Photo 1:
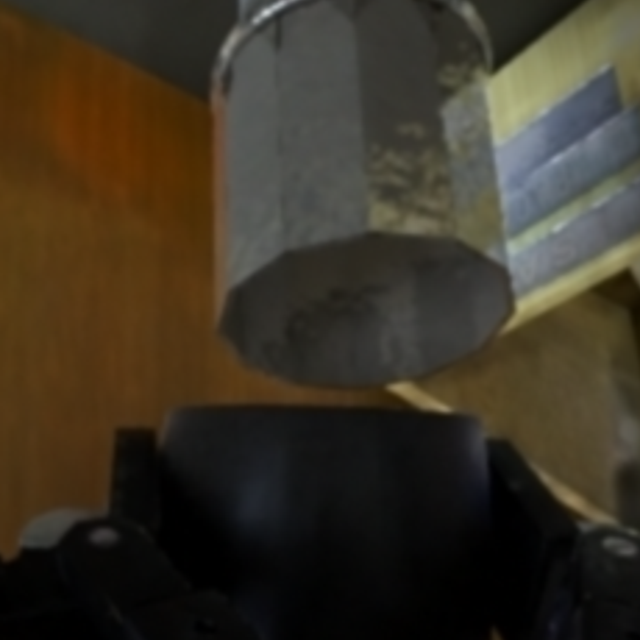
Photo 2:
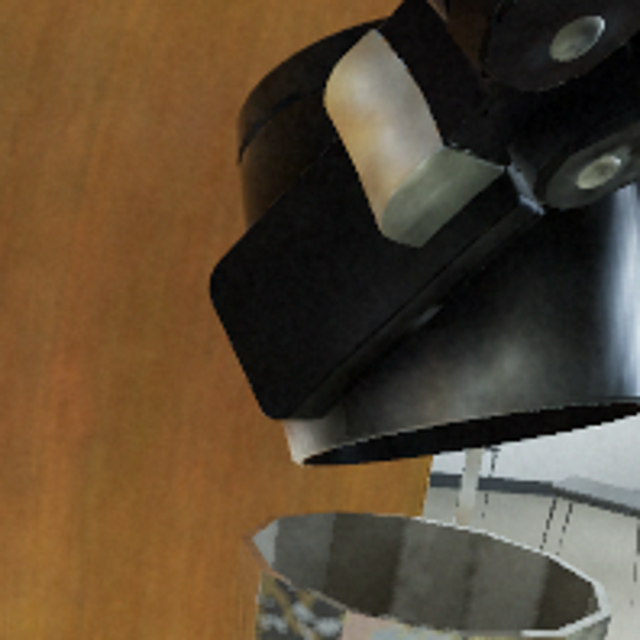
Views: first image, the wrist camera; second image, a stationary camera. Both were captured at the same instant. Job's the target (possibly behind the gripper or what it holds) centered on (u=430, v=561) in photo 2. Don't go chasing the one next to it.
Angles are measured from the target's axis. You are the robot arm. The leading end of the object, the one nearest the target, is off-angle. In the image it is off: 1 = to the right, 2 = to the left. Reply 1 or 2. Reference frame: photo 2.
1
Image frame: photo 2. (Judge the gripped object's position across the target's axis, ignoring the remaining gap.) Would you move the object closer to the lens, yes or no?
Yes
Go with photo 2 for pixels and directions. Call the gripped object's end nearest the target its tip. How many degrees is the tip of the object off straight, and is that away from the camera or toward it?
13°, toward the camera
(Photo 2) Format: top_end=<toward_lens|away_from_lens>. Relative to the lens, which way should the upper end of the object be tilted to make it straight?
top_end=toward_lens
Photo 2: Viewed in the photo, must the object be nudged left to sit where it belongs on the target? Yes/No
Yes
